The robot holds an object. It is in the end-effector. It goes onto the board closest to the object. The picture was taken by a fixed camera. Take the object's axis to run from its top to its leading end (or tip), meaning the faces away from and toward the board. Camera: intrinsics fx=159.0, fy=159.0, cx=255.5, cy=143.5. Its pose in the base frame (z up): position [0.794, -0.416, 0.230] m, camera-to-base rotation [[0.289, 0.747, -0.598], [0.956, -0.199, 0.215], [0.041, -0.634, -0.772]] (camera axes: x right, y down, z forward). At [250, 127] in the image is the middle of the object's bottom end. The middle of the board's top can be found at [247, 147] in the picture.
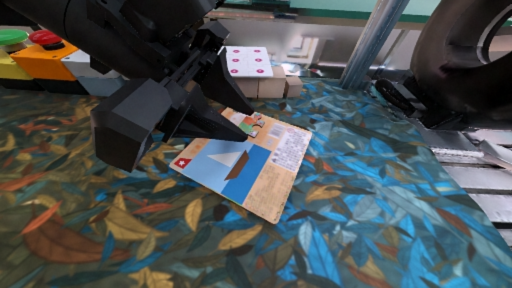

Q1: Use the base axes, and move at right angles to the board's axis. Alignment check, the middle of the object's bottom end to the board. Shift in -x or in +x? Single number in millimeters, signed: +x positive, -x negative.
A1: +5.0
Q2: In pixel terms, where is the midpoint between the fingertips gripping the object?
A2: [249, 125]
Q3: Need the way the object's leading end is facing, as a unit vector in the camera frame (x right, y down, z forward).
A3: [-0.01, 0.64, 0.77]
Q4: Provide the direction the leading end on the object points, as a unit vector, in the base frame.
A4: [0.02, 0.03, -1.00]
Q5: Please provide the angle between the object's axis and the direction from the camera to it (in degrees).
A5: 45.8°
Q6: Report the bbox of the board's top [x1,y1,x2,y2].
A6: [167, 103, 313, 226]
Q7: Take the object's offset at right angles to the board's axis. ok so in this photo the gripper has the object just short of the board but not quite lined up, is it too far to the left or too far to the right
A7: too far to the right
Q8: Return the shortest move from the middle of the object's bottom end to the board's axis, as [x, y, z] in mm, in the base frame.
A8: [5.0, -4.2, 0.0]
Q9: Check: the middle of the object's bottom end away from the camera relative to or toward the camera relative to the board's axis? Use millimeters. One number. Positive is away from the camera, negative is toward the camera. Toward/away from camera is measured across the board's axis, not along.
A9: +6.0
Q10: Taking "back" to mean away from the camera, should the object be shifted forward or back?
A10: forward
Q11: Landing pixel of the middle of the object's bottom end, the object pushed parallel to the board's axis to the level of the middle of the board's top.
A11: [249, 144]
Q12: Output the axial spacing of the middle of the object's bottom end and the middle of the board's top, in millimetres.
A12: 32.9 mm
